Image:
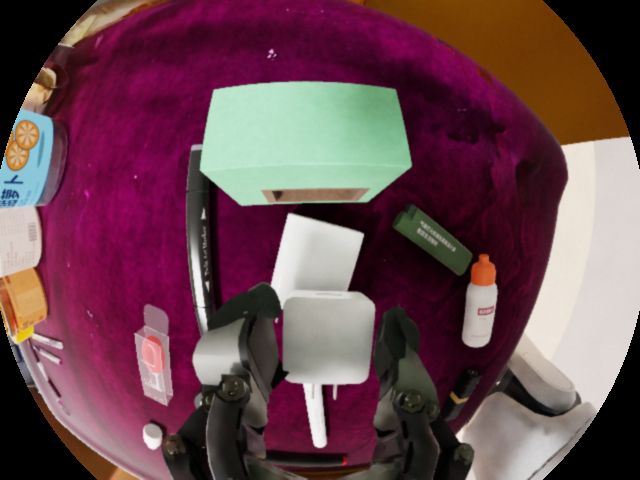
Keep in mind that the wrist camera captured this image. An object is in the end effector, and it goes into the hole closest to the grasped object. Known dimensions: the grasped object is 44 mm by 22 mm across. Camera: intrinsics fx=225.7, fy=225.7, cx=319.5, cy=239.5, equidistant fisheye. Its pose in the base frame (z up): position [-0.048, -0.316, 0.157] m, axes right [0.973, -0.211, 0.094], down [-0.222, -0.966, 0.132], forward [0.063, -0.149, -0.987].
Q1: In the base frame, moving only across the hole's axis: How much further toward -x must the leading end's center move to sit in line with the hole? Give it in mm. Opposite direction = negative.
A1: 4.9
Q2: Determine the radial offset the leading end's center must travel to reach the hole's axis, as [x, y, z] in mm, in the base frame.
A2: [-4.9, -0.3, -6.2]
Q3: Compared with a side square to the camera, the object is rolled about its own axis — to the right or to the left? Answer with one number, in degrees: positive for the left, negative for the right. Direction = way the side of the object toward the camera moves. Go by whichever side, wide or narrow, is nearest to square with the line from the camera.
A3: -4
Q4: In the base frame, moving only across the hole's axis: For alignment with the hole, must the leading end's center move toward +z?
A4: no
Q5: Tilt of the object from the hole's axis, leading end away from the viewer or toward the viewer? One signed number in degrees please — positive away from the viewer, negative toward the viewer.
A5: 0
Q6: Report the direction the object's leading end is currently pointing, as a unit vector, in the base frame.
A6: [0.26, 0.94, -0.19]
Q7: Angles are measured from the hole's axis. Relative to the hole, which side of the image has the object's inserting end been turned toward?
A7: Right
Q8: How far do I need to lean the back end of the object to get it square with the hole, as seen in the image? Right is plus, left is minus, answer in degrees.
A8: 5°
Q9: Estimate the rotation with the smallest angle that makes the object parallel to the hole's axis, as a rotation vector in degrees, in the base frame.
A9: [0, 1, 4]
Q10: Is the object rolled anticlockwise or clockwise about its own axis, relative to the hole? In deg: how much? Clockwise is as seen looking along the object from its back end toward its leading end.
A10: anticlockwise, 4°
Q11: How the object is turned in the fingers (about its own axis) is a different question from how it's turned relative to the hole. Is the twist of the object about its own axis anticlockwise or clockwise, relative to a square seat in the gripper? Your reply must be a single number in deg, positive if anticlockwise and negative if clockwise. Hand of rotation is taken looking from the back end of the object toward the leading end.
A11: -2
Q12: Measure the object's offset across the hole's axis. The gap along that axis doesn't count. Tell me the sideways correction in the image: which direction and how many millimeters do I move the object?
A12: Left, 5.3 mm
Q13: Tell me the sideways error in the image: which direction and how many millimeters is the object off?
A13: Right, 5.3 mm
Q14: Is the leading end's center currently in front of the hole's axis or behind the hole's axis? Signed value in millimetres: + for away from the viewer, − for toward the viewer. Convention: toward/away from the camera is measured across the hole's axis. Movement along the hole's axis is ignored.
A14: -5.8
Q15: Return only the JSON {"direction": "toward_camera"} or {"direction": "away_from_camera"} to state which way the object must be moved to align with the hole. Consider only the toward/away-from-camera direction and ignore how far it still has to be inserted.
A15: {"direction": "away_from_camera"}
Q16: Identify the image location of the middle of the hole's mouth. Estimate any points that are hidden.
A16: [315, 195]
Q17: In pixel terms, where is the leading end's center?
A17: [329, 294]
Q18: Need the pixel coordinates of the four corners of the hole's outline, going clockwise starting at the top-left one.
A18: [271, 191], [360, 189], [350, 200], [276, 201]
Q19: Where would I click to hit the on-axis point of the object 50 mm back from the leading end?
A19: [324, 378]
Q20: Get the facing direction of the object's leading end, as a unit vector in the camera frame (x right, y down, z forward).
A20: [0.04, -1.00, 0.07]
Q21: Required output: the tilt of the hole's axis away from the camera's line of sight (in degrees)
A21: 75°
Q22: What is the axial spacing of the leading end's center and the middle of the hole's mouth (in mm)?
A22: 53.0 mm
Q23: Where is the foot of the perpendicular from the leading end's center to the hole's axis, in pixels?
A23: [318, 292]
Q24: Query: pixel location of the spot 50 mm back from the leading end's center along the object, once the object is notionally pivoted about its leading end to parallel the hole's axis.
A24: [331, 378]
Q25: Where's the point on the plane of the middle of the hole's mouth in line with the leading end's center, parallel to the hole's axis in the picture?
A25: [324, 192]
